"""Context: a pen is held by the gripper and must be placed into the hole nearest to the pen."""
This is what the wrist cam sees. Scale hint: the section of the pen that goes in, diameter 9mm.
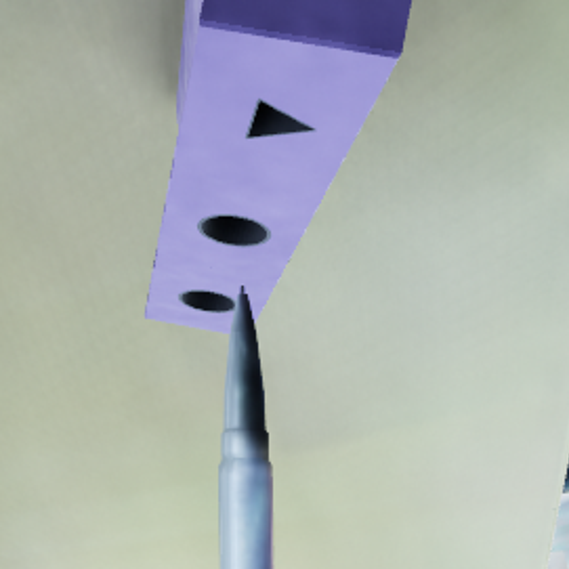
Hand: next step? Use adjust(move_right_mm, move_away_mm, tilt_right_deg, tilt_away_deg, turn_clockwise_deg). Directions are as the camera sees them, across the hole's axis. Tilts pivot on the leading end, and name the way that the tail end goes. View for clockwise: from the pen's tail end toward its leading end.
adjust(-3.2, 2.5, -12, -7, 0)
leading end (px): (242, 286)
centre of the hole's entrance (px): (233, 231)
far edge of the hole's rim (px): (231, 244)
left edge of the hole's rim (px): (201, 226)
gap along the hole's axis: 10.5 mm
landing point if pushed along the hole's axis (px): (254, 227)
